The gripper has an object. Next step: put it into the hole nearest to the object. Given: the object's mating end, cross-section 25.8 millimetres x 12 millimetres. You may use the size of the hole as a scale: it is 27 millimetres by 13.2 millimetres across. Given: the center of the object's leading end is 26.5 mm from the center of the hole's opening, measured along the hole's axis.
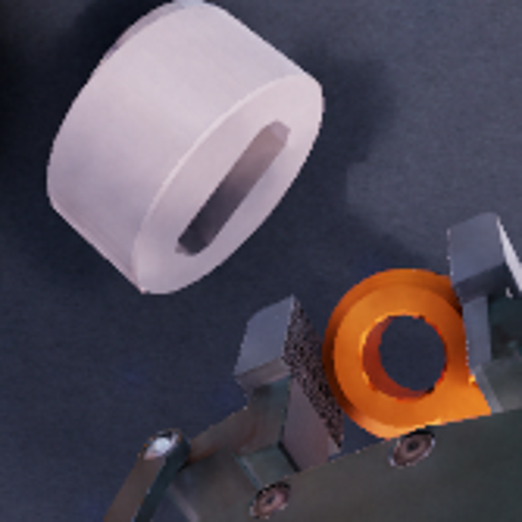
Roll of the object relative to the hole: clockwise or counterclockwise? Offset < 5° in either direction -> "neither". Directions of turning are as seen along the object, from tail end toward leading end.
neither
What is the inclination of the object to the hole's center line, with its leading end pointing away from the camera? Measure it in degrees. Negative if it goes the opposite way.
-0.7
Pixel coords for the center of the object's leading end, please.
[345, 301]
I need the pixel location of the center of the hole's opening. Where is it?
[233, 189]
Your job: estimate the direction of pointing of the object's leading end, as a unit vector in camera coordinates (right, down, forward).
[-0.78, -0.60, 0.16]
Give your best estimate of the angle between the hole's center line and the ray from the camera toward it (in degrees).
68.8°
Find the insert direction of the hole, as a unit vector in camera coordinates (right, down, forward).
[-0.77, -0.61, 0.17]
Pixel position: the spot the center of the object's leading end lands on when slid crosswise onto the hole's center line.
[355, 291]
